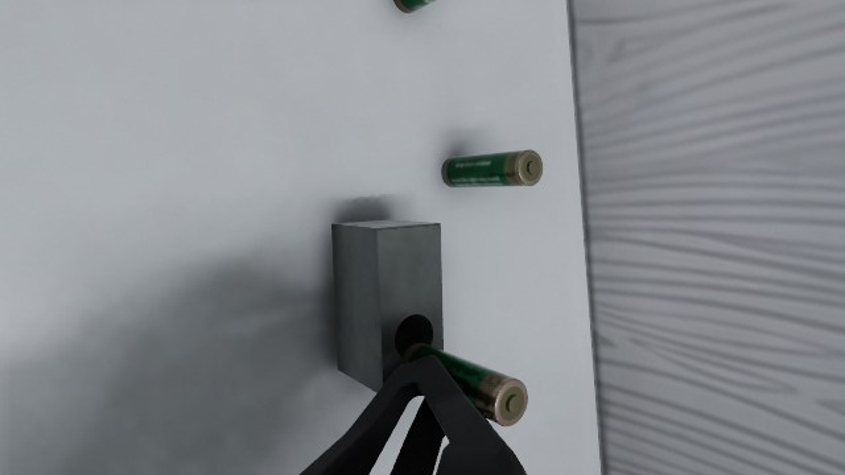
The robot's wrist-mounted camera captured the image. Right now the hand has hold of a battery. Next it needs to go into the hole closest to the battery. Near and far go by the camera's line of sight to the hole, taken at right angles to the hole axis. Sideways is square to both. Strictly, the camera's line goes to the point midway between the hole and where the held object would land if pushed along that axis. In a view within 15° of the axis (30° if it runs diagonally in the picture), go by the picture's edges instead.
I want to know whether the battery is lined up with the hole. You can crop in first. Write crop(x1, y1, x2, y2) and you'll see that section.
crop(350, 280, 530, 460)
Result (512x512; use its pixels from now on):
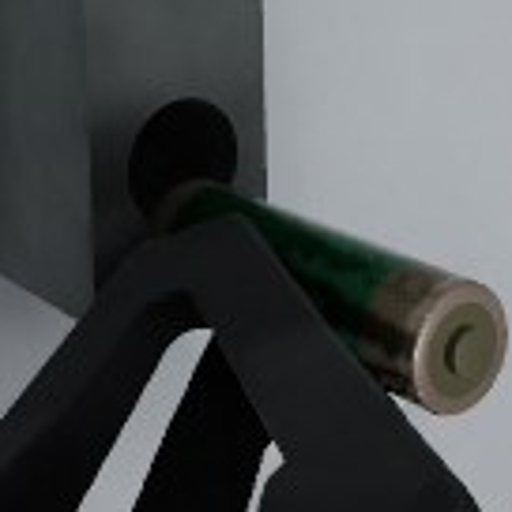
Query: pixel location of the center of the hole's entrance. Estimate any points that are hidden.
[184, 163]
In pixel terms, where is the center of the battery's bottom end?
[188, 230]
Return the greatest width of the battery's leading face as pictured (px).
111 px
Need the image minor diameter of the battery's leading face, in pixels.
85 px
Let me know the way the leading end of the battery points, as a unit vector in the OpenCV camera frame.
[-0.58, -0.06, 0.81]
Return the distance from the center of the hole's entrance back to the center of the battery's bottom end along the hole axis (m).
0.001 m
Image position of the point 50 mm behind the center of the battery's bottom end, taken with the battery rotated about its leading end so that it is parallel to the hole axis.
[468, 354]
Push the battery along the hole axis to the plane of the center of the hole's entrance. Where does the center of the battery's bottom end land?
[184, 228]
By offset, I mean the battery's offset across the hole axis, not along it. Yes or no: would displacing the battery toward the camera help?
Yes
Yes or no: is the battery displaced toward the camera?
No
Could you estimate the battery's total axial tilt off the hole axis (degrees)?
0°
